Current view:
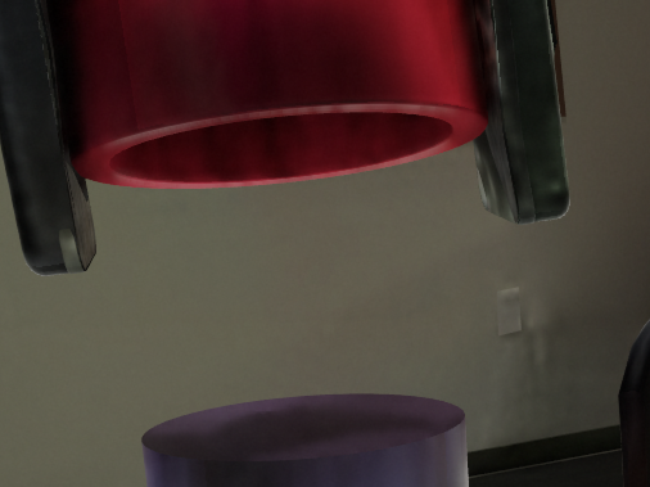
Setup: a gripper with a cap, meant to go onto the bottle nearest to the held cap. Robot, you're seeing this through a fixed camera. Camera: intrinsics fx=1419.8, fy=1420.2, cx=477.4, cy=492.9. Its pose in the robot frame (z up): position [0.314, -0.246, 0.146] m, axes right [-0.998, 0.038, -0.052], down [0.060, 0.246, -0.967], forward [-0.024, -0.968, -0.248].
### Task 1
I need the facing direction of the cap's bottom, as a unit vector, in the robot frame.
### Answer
[-0.07, 0.18, -0.98]

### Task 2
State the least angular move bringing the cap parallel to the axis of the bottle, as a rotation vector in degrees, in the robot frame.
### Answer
[-10, -4, 0]

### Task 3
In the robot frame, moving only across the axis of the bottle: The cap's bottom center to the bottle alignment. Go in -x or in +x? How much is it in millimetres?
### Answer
0 mm

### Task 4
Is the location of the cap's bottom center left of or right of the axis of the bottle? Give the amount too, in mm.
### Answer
0 mm

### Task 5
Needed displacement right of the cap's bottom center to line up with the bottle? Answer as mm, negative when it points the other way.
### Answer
0

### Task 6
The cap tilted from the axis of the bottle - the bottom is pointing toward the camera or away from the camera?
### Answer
Toward

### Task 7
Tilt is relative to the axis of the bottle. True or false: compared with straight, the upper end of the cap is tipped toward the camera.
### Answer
False

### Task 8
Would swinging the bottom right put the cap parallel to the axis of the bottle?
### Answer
No

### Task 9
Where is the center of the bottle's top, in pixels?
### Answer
(305, 423)

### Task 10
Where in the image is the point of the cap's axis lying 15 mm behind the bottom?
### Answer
(267, 28)

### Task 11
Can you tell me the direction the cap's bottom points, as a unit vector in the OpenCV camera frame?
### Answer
[0.13, 0.99, 0.08]

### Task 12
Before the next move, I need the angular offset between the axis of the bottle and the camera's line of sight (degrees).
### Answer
78.9 degrees

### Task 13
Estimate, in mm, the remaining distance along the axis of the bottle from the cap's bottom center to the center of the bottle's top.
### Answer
35 mm

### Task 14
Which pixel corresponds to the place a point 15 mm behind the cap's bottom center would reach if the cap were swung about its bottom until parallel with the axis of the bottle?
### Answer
(273, 24)

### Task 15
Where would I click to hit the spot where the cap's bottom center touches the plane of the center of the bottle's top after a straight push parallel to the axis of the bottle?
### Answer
(307, 424)

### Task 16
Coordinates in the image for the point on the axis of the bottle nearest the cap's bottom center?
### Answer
(282, 151)
